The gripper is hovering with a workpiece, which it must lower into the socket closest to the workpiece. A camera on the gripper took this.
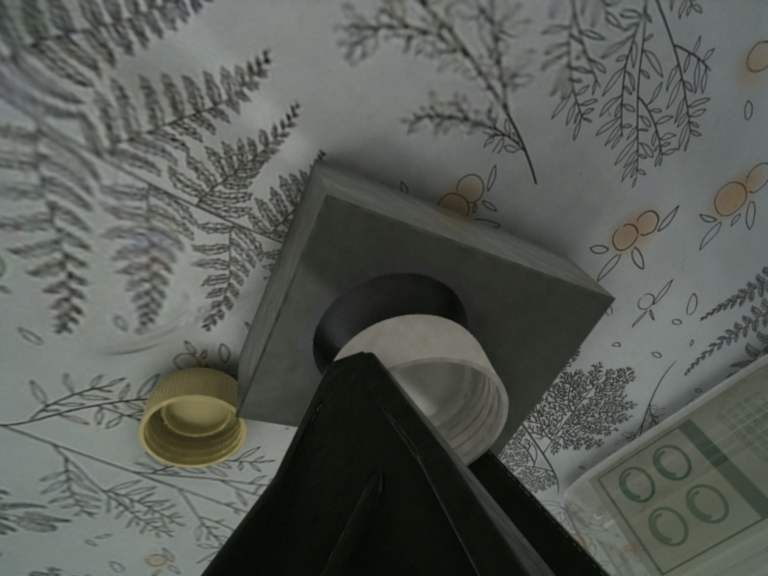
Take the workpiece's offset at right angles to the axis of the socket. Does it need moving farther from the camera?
No.
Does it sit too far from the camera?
Yes.
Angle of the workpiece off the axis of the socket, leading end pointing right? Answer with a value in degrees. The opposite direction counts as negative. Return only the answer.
1.6
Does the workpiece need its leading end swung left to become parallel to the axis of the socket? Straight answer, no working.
yes
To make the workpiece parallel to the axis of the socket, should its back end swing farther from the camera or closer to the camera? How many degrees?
closer, 0.6°
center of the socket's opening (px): (392, 341)
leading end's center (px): (405, 376)
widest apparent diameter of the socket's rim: 159 px
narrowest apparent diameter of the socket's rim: 123 px
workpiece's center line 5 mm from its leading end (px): (409, 390)
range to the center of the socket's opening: 12.6 cm
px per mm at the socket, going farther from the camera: 3.0
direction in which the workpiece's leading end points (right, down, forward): [-0.18, -0.53, 0.83]
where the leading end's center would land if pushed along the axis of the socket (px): (397, 355)
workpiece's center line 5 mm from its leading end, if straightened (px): (410, 390)
